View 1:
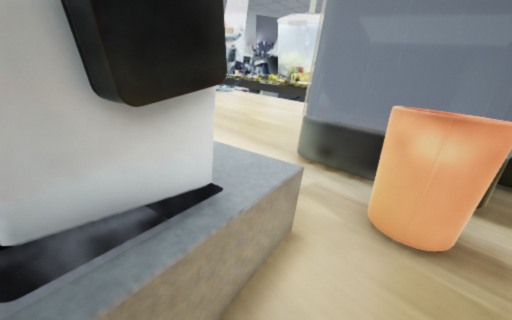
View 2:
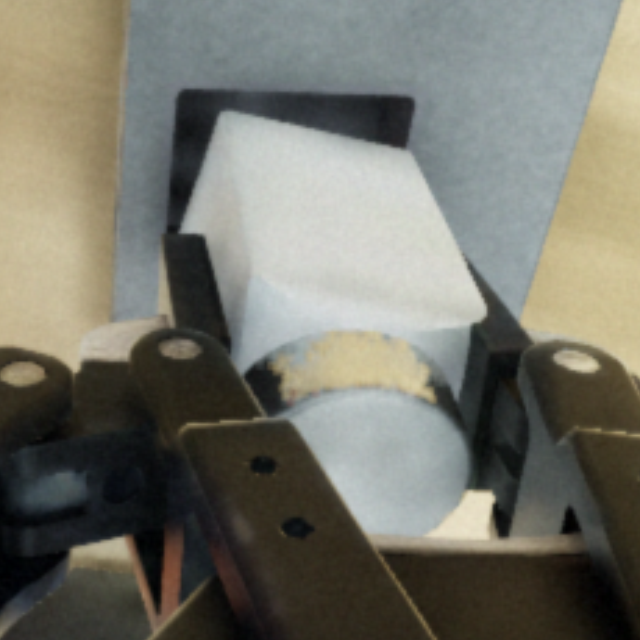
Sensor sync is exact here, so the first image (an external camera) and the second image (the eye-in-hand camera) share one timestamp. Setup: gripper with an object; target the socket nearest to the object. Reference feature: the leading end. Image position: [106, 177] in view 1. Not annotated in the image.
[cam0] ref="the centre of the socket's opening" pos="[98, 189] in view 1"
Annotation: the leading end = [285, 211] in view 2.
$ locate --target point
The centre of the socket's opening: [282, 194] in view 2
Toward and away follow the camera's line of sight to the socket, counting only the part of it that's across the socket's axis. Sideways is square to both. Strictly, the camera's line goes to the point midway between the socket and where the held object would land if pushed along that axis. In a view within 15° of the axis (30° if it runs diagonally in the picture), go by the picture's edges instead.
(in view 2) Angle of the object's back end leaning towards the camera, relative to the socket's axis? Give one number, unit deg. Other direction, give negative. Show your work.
Leading end at [285, 211]
50 mm back along its center line: [333, 403]
If it were straight, that would be at [332, 408]
The difference has a component of 4.9 px closer to the camera
At about 5.25 px/mm, that's 4.9 / 5.25 = 0.9 mm
Its back end leans asin(0.9 / 50) = 1° that way, so its leading end points farther from the camera
So: 1
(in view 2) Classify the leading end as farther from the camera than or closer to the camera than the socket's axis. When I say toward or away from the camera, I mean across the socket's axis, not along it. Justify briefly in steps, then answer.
View 2: leading end at [285, 211], socket at [282, 194]
View 1: leading end at [106, 177], socket at [98, 189]
Let g be the gap along the axis, d the offset away from view 2's camera, and s the offset to the right in view 2
s ≈ -0.2 mm
In view 2 it looks 3.1 mm out along the axis: 0.55 g + 0.84 d = 3.1
In view 1 it looks 2.6 mm out along the axis: 0.9 g + 0.29 d + 0.32 s = 2.6
Solving: g = 2.2 mm, d = 2.2 mm
So: farther
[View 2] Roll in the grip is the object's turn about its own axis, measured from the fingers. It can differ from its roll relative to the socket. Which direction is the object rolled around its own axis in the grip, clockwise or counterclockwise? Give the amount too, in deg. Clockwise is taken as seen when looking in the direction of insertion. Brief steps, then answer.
Across its leading end, its midline runs from [191, 191] to [376, 231]
Square in the fingers, that would run from [188, 209] to [382, 213]
So it's rolled about 12° clockwise
So: clockwise, 12 degrees
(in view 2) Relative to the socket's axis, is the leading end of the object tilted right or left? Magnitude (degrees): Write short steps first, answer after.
Leading end at [285, 211]
50 mm back along its center line: [333, 403]
If it were straight, that would be at [332, 408]
The difference has a component of 1.9 px right
At about 7.34 px/mm, that's 1.9 / 7.34 = 0.3 mm
Its back end leans asin(0.3 / 50) = 0° that way
So: 0 degrees
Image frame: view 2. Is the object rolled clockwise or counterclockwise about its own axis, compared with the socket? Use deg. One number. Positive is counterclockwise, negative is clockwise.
-12
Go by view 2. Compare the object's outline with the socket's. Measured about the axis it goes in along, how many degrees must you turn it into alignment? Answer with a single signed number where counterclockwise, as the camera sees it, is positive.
+12 degrees
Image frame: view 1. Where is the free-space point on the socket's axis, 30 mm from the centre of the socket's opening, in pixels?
[80, 41]
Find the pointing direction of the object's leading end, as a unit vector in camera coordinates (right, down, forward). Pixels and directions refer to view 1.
[-0.11, 0.93, 0.34]
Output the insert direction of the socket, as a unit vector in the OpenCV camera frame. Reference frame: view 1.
[-0.12, 0.94, 0.33]
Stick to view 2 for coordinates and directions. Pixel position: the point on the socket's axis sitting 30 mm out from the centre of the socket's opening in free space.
[307, 297]
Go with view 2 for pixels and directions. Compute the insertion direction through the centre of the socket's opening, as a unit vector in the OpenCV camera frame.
[0.02, -0.55, 0.83]
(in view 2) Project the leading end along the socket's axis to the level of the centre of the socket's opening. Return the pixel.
[283, 204]
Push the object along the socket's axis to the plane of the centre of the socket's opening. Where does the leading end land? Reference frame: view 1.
[107, 185]
